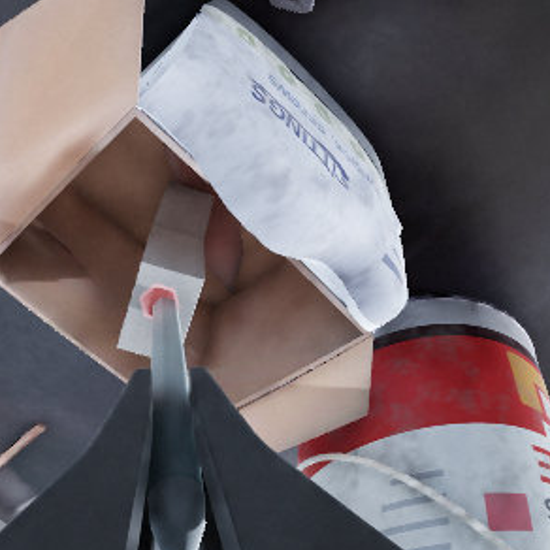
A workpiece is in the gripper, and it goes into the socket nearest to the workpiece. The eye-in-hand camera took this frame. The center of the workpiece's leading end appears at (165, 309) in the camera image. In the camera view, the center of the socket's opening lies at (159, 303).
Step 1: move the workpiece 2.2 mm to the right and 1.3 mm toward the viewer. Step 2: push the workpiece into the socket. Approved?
No. That move goes the wrong way. Swing the workpiece's tail end 3 deg to the left and 9 deg away from the viewer, pivoting on its leading end. Move the workpiece 2.2 mm to the left and 1.3 mm toward the viewer. Then push it straight in.
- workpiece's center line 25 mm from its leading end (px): (166, 330)
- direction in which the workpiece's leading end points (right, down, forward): [0.01, -0.13, 0.99]
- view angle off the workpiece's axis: 14 deg
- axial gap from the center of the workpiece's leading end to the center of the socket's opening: 1.3 mm
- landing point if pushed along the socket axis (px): (165, 307)
